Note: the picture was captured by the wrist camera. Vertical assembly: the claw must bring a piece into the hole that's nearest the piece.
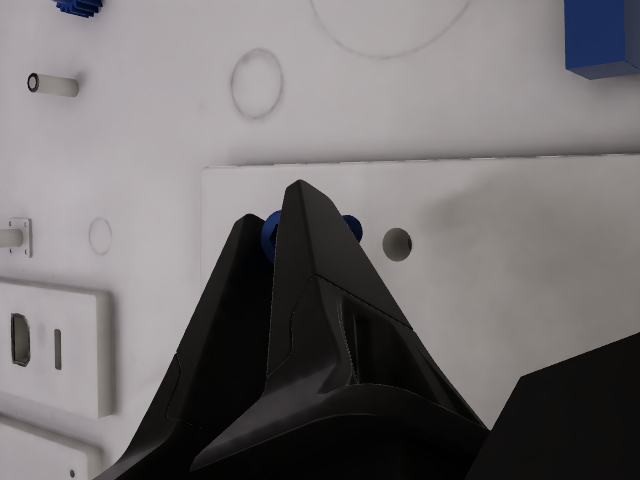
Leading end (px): [348, 231]
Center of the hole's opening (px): [396, 244]
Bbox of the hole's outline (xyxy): [382, 228, 411, 261]
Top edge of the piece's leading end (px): [346, 214]
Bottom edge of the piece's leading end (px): [350, 248]
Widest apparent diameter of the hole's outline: 33 px
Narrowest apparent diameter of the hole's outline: 29 px
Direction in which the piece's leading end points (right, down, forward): [0.53, -0.07, 0.84]
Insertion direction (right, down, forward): [0.59, -0.05, 0.80]
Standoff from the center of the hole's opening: 22.1 mm
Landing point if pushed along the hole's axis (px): [394, 228]
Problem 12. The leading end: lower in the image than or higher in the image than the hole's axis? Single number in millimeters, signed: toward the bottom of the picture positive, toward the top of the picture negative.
-4.5
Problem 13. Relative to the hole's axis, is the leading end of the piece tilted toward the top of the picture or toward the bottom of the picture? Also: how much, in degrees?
2° up
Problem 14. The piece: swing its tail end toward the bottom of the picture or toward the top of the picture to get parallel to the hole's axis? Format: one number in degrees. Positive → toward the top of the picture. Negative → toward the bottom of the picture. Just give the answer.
+2
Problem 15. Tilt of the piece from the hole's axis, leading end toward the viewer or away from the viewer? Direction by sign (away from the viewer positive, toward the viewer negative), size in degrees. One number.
+4
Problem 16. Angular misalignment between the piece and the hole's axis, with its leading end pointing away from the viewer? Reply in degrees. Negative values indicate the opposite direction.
+4
